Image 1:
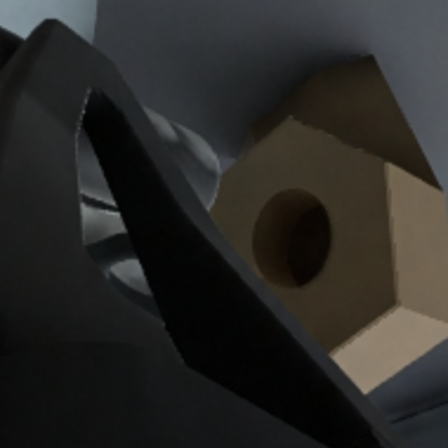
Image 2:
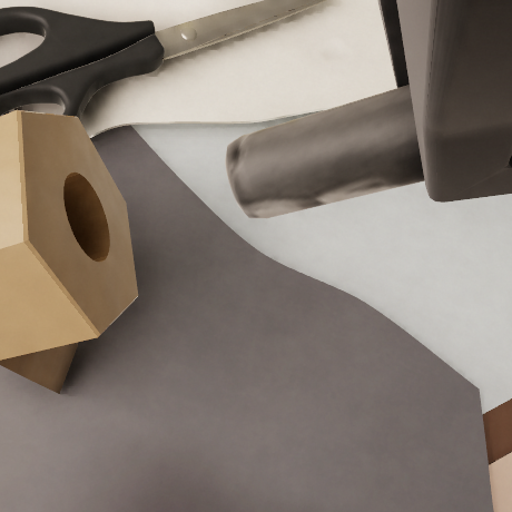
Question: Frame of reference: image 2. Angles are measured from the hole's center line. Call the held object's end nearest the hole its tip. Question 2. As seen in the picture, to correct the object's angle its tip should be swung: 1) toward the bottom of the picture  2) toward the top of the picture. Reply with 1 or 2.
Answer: 1

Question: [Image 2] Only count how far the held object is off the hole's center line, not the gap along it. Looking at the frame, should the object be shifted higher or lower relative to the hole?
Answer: Higher

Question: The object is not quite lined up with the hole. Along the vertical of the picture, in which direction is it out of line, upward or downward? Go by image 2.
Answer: Downward

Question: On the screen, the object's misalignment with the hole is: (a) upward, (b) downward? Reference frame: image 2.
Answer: (b) downward

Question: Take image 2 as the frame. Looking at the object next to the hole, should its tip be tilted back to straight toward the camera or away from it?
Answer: Its tip should be tilted back toward the camera.

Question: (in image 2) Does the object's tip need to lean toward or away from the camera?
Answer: It needs to lean toward the camera.

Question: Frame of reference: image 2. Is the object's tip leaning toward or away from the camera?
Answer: It's leaning away from the camera.

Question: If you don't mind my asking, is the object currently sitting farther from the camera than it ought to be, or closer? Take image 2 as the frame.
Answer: farther

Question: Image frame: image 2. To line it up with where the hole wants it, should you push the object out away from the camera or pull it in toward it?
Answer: Pull in
